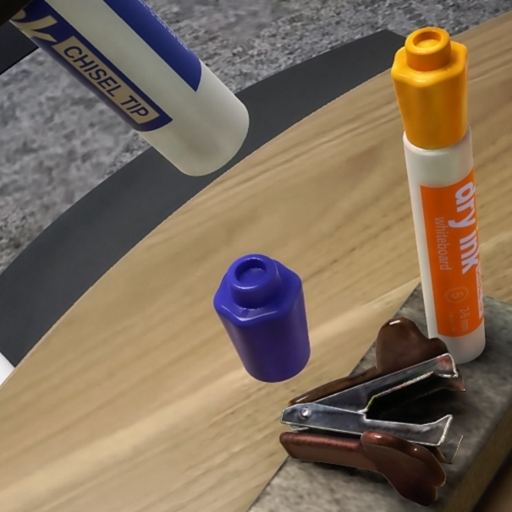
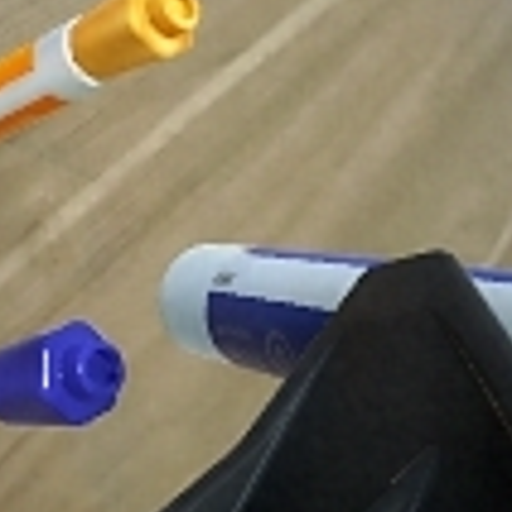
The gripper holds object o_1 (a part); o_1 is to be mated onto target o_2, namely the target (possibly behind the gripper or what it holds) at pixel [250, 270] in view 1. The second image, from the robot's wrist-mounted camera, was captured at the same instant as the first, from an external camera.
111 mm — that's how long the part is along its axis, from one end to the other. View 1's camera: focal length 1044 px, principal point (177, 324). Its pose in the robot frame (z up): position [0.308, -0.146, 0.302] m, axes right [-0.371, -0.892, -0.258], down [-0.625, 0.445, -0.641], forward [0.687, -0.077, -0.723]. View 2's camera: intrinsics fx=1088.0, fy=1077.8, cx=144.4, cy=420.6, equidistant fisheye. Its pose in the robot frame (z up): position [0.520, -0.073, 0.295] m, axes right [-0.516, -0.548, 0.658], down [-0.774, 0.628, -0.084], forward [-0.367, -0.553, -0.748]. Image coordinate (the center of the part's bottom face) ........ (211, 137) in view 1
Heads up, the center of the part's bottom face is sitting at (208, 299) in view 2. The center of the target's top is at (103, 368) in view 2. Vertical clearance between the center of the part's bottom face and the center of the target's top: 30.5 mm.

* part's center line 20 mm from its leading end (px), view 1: (149, 78)
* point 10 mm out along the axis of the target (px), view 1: (240, 237)
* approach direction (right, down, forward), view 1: [0.26, 0.64, 0.72]
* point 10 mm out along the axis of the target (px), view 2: (140, 361)
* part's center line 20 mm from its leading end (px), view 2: (273, 311)
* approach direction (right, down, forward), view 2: [-0.66, 0.08, 0.75]
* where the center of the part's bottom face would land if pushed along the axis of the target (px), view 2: (87, 328)
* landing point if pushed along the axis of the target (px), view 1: (244, 246)
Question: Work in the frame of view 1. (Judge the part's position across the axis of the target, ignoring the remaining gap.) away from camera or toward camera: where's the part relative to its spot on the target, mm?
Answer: away from camera, 7.7 mm
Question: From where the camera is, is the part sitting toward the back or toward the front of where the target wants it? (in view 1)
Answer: back
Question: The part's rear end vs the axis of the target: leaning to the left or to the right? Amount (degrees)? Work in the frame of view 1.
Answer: left, 22.1 degrees
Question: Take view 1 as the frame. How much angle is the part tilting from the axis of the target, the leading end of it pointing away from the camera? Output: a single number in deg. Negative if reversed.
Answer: +6.6
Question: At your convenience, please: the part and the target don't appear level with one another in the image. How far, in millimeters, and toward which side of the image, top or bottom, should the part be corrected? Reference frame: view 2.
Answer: Toward the bottom, 7.6 mm
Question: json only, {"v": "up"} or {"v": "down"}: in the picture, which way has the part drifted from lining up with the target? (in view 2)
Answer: {"v": "up"}
